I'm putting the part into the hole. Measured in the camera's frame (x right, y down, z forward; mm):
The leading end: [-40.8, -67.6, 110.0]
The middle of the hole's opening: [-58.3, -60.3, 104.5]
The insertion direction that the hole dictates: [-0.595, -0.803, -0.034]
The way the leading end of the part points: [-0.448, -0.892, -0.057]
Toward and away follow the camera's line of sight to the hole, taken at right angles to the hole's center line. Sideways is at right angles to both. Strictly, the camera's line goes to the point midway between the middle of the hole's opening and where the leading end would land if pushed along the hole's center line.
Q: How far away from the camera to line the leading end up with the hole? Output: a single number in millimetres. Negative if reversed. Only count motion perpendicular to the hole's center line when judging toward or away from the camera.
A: -5
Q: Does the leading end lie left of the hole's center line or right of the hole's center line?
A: Right
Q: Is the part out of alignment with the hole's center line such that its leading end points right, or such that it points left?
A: Right
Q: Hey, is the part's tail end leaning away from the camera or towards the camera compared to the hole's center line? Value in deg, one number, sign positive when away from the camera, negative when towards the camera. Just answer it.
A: +1
